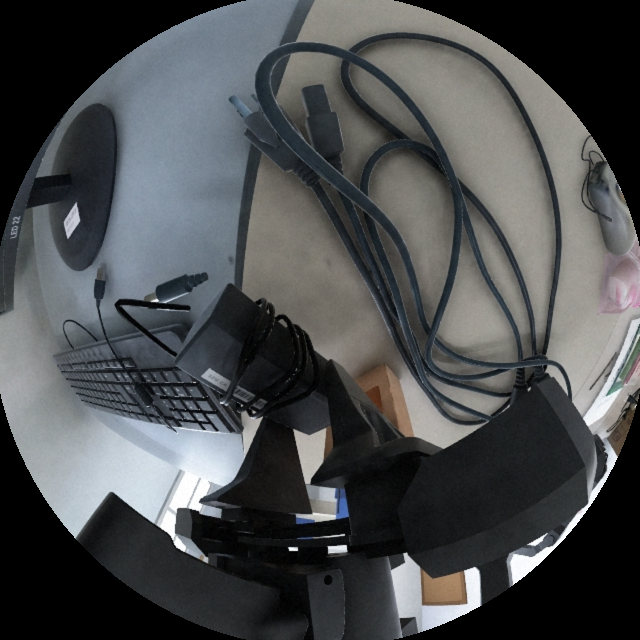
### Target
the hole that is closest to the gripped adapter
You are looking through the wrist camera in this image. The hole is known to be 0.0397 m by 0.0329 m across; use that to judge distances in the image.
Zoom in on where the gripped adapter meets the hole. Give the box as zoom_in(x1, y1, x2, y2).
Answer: zoom_in(70, 140, 440, 510)
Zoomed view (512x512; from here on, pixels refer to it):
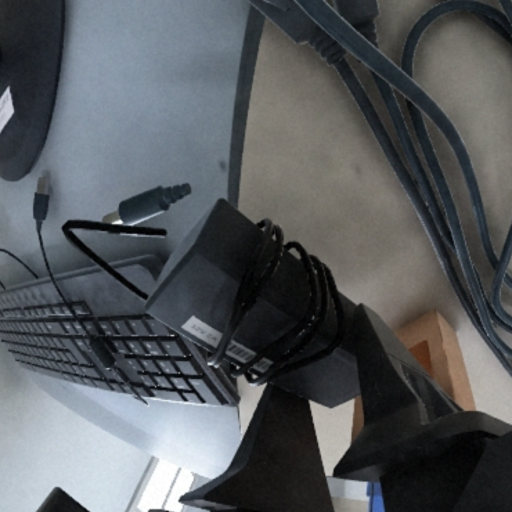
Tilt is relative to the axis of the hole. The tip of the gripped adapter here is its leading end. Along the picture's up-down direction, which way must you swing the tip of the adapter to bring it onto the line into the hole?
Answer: Downward
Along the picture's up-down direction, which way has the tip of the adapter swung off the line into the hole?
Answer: Upward
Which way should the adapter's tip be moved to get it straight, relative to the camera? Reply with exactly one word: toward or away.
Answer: toward
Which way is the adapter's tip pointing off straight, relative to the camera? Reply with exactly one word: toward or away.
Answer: away
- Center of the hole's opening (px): (397, 378)
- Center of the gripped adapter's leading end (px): (358, 368)
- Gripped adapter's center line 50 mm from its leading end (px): (273, 317)
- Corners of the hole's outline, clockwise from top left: (367, 370), (427, 338), (435, 387), (364, 418)
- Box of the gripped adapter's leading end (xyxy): [327, 324, 398, 410]
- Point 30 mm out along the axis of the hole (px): (358, 345)
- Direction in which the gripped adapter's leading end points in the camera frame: [0.65, 0.58, 0.49]
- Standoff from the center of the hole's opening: 22.7 mm
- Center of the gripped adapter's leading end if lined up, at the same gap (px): (368, 354)
